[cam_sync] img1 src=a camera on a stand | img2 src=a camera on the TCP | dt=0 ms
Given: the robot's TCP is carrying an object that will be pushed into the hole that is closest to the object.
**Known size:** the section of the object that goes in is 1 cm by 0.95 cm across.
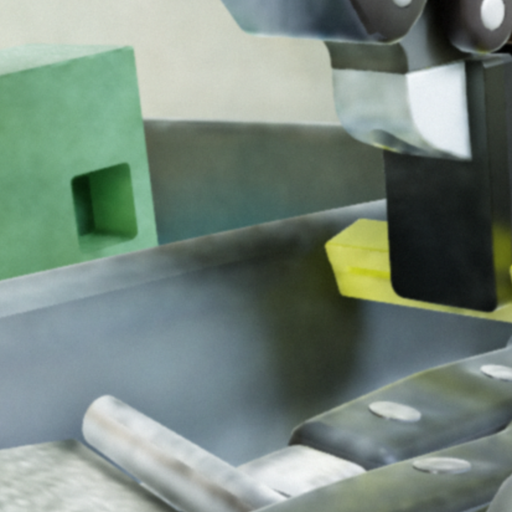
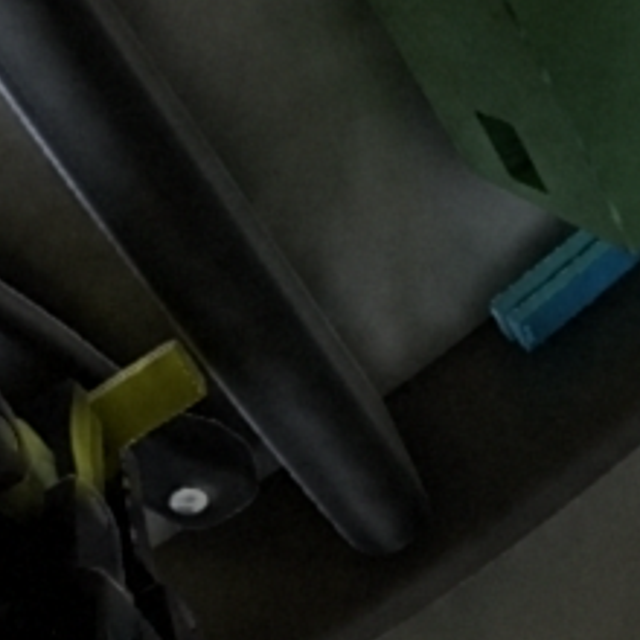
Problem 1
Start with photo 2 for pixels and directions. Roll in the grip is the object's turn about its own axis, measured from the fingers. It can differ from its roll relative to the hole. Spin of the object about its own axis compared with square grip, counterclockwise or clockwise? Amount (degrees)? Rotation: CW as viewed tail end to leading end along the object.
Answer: counterclockwise, 15°
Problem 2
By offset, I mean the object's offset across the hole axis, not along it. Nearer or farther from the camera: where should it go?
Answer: nearer
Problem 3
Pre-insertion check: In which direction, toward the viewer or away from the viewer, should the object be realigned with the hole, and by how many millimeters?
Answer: Toward the viewer, 2.6 mm
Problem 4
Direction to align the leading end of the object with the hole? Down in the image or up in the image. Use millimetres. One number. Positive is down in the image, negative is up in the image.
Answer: 1.9
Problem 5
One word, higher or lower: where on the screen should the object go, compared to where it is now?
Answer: lower
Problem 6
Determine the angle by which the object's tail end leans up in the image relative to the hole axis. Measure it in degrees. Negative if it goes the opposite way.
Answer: 1
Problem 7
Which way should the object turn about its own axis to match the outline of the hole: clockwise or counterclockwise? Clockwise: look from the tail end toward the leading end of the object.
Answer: clockwise
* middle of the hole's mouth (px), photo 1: (105, 208)
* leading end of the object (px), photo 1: (348, 256)
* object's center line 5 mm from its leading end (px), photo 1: (371, 260)
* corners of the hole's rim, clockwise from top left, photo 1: (70, 177), (129, 161), (138, 237), (80, 255)
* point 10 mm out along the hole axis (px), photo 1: (139, 212)
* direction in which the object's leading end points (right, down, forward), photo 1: [-0.67, -0.07, 0.74]
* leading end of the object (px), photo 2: (191, 364)
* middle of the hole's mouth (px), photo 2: (511, 152)
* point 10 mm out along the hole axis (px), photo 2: (464, 187)
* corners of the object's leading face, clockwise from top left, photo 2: (176, 335), (207, 381), (208, 394), (175, 346)
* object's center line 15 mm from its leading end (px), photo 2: (116, 412)
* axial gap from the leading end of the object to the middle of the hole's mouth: 62.9 mm
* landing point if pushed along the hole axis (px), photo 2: (501, 145)
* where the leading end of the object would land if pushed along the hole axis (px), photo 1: (104, 225)
